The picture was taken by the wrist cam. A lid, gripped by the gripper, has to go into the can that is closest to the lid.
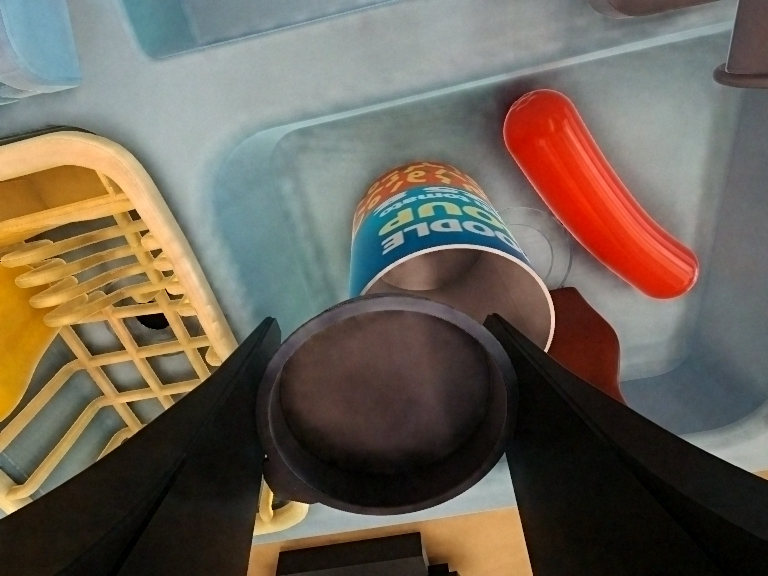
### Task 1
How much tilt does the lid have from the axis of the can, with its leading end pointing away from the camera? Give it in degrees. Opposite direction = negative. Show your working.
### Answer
If it were straight, the lid would be seen about 44° from end-on
It's seen about 35° from end-on
Its back end leans 44 - 35 = 9° towards the camera, so its leading end points away from the camera
Answer: 9

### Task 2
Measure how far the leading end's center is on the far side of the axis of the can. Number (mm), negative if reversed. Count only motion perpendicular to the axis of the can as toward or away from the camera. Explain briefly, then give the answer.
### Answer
Leading end at (386, 391), can at (450, 338)
Gap along the axis ≈ 15.0 mm
Pushed straight in, it lands at (384, 355)
Its miss has a component of 8.0 px away from the camera
Scale that way ≈ 2.6 px/mm
Offset = 8.0 / 2.6 = 3.1 mm
Answer: 3.1

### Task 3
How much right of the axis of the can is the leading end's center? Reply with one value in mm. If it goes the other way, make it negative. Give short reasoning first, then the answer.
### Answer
Leading end at (386, 391), can at (450, 338)
Gap along the axis ≈ 15.0 mm
Pushed straight in, it lands at (384, 355)
Its miss has a component of 67.3 px left
Scale that way ≈ 3.32 px/mm
Offset = 67.3 / 3.32 = 20.3 mm
Answer: -20.3

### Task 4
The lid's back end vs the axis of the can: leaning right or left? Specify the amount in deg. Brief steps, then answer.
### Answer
Leading end at (386, 391)
10 mm back along its center line: (389, 414)
If it were straight, that would be at (388, 419)
The difference has a component of 1.9 px right
At about 3.91 px/mm, that's 1.9 / 3.91 = 0.5 mm
Its back end leans asin(0.5 / 10) = 3° that way, so its leading end points left
Answer: 3° right

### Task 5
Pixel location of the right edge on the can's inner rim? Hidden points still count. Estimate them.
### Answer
(551, 323)
